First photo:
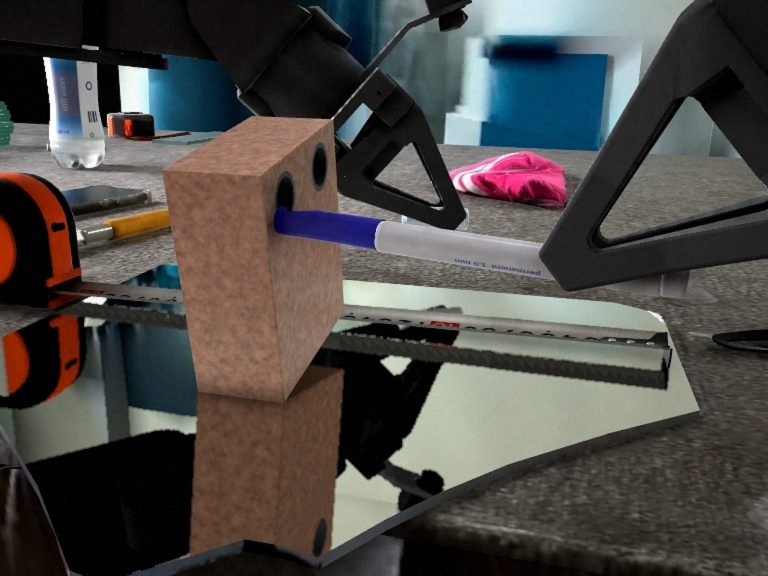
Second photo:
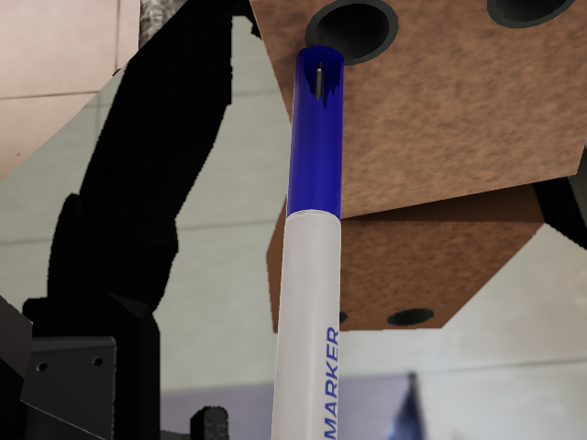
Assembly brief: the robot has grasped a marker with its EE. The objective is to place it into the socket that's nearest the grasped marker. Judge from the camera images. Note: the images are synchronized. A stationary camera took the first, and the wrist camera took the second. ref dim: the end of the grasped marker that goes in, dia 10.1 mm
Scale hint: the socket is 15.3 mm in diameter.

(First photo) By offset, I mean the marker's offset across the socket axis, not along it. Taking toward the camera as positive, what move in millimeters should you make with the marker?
-5 mm
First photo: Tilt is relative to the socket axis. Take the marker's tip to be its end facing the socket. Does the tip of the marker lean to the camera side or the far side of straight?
It leans to the far side, by 8°.
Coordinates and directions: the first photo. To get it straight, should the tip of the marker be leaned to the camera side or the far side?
Lean it 8° to the camera side.
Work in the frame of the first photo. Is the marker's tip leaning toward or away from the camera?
It's leaning away from the camera.
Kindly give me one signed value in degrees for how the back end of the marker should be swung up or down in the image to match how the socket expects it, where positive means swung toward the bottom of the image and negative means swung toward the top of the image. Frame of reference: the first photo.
-4°
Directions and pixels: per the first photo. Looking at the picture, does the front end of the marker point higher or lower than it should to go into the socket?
higher
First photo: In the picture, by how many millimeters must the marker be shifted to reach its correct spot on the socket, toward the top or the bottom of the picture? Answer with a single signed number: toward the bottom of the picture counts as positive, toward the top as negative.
-7 mm
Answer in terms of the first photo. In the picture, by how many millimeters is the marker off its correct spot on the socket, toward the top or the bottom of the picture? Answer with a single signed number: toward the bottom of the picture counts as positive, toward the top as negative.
+7 mm
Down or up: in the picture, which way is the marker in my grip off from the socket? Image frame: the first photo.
down
